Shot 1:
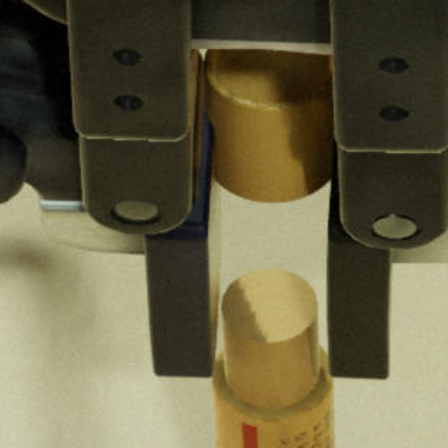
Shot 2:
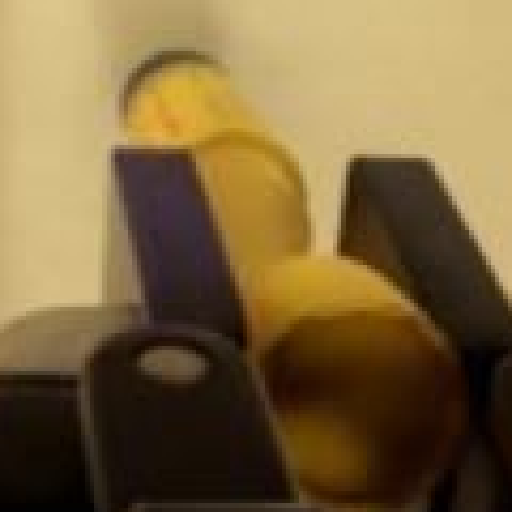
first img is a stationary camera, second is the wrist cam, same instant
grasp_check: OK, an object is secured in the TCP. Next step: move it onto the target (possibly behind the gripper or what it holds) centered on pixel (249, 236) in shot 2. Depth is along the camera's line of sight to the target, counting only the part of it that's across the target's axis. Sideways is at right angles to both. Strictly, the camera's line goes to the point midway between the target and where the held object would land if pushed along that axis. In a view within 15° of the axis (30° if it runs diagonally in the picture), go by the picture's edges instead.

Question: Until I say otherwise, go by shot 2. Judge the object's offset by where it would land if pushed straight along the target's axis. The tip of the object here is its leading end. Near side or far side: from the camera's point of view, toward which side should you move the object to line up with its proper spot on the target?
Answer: Near side
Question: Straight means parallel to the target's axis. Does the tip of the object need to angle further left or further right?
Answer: Further right
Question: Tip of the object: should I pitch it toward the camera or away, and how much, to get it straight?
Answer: Toward, 2°
